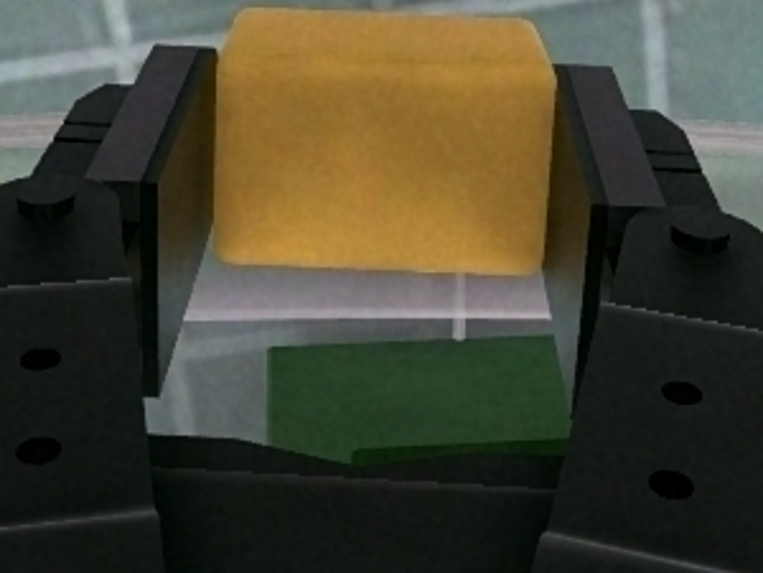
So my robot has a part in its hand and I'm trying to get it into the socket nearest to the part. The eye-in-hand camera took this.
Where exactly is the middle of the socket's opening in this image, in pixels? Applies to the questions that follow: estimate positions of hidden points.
[507, 493]

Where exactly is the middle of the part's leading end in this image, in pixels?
[377, 234]

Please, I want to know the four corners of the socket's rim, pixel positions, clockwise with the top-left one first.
[348, 448], [634, 435], [687, 543], [359, 561]

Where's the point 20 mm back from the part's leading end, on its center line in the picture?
[385, 67]

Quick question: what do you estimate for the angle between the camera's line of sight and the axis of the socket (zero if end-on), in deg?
58.3 deg

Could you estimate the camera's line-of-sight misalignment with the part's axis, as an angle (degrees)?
67.2 deg

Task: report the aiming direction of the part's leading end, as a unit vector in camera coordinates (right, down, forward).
[-0.04, 0.98, 0.20]

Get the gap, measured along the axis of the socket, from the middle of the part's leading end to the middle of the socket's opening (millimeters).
33 mm

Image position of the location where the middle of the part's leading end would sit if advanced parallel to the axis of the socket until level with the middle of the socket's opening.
[380, 491]

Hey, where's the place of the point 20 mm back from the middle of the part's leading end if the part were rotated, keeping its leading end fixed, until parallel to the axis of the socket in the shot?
[375, 66]

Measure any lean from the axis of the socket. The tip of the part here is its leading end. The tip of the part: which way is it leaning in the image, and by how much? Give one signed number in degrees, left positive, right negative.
3.1°

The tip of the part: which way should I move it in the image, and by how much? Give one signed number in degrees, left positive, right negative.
-3.1°

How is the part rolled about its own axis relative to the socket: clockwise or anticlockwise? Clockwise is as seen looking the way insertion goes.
clockwise

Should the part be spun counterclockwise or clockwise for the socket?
Counterclockwise

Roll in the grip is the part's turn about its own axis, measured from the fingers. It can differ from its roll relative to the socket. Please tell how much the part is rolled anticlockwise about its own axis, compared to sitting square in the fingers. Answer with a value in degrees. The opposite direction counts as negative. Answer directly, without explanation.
1.2

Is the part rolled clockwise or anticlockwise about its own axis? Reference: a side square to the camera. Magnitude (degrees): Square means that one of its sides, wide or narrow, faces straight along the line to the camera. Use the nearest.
anticlockwise, 1.0 deg
